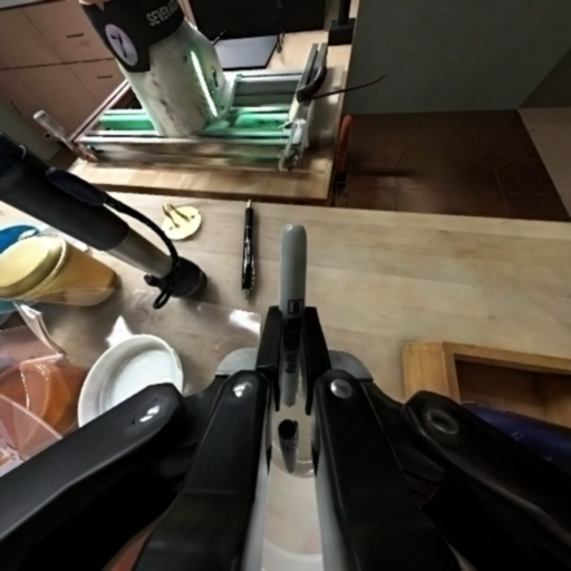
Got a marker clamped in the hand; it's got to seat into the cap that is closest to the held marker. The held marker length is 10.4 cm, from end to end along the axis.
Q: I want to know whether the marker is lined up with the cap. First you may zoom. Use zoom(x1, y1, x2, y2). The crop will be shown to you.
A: zoom(250, 360, 370, 480)
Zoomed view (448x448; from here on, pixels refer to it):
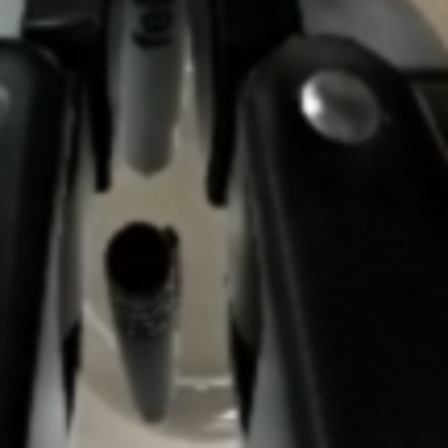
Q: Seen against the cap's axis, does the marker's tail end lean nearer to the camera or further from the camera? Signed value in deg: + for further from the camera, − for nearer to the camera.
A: 0
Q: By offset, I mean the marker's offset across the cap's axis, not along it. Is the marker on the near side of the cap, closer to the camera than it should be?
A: Yes
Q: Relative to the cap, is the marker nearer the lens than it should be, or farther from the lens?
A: Nearer
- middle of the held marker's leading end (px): (146, 174)
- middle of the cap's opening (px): (138, 257)
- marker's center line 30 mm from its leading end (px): (150, 36)
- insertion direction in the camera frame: [0.07, 0.92, 0.39]
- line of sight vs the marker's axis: 33°
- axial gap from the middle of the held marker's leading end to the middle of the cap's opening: 26.6 mm
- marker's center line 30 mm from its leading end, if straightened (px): (134, 39)
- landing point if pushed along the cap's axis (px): (155, 270)
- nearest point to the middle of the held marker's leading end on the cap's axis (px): (128, 161)
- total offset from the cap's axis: 3.7 mm
